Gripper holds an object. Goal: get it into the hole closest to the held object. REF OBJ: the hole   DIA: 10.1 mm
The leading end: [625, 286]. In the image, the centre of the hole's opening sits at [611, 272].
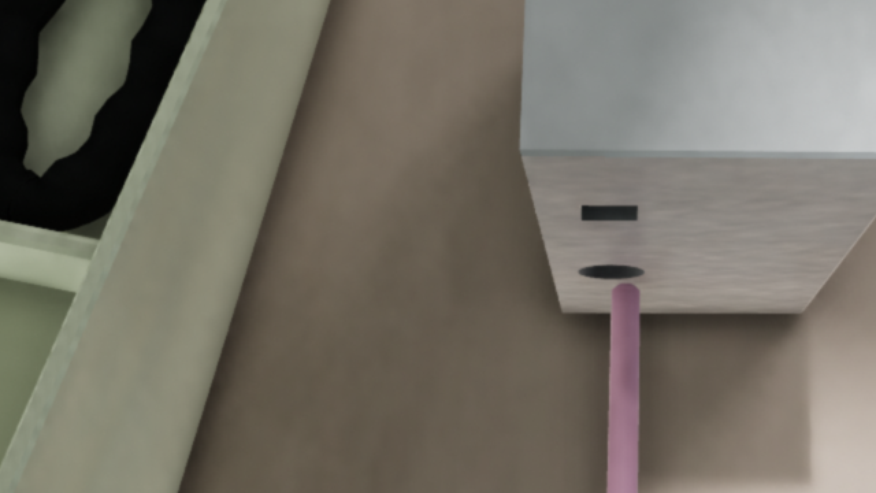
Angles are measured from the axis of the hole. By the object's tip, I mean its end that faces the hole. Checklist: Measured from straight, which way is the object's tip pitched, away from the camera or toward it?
The tip is pitched 10° away from the camera.

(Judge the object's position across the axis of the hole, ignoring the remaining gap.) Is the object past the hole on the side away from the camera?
Yes

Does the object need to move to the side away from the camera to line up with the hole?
No

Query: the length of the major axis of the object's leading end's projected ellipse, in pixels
28 px

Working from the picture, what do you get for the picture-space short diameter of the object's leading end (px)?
11 px

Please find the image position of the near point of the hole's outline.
[611, 264]

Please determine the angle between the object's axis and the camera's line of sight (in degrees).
68°

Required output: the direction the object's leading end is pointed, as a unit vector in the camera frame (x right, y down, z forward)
[0.00, -0.88, 0.48]

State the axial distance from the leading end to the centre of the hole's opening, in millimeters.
1 mm

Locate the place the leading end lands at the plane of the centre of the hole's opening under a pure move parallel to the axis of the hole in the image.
[625, 278]

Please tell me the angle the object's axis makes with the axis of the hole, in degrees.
10°
